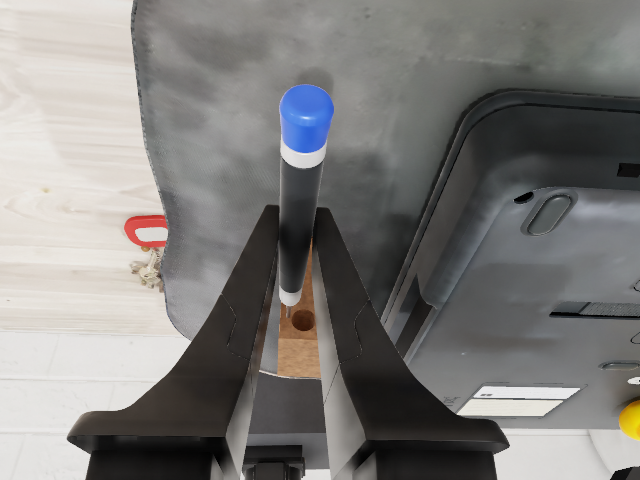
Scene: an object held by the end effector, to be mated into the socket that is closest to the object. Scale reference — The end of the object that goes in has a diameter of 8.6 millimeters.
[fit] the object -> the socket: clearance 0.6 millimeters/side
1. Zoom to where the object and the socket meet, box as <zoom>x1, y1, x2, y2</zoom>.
<zoom>240, 250, 340, 350</zoom>
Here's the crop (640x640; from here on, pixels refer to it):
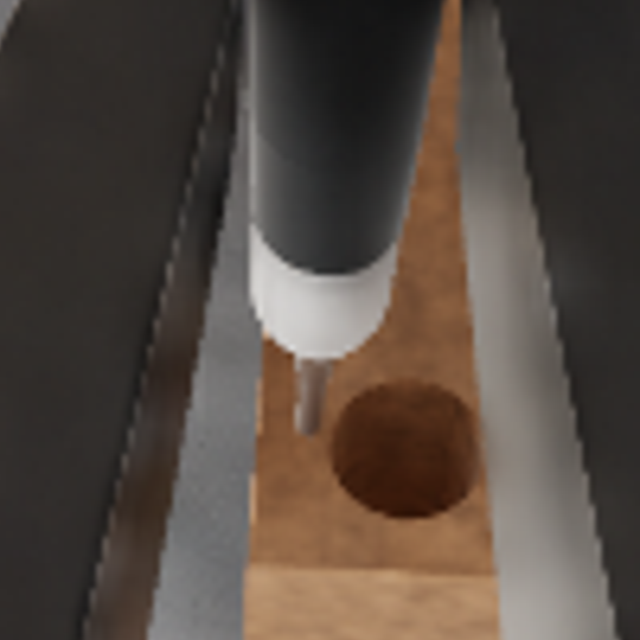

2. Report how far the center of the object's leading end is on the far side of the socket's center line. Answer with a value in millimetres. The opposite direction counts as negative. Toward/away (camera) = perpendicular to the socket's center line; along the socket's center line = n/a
-0.4

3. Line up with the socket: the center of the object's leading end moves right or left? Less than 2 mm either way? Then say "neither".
right

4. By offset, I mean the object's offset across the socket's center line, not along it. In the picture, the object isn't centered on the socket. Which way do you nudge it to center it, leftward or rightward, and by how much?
Rightward, 6.2 mm

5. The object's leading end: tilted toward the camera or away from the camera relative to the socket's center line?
away

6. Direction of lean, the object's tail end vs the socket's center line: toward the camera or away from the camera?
toward

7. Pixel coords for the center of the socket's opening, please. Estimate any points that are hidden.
x=407, y=448

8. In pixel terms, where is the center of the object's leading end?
x=308, y=437

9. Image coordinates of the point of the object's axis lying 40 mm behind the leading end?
x=336, y=115

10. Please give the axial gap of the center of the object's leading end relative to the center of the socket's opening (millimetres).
1.1 mm

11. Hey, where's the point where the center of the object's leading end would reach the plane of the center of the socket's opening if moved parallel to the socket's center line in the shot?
x=307, y=446
